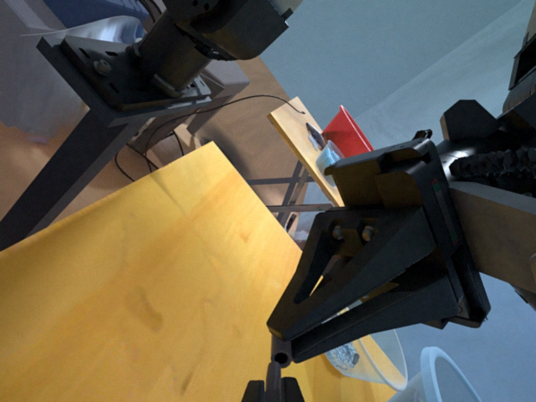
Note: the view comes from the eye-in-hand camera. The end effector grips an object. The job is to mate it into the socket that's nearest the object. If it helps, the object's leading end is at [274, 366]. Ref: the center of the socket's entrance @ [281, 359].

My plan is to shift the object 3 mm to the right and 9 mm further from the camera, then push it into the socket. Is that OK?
Yes. It's already straight, so go ahead.
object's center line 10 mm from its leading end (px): [272, 391]
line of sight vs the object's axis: 41°
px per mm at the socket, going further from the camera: 2.2
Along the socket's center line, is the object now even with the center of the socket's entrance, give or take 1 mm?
no
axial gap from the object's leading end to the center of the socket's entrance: 15 mm
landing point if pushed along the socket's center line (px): [275, 339]
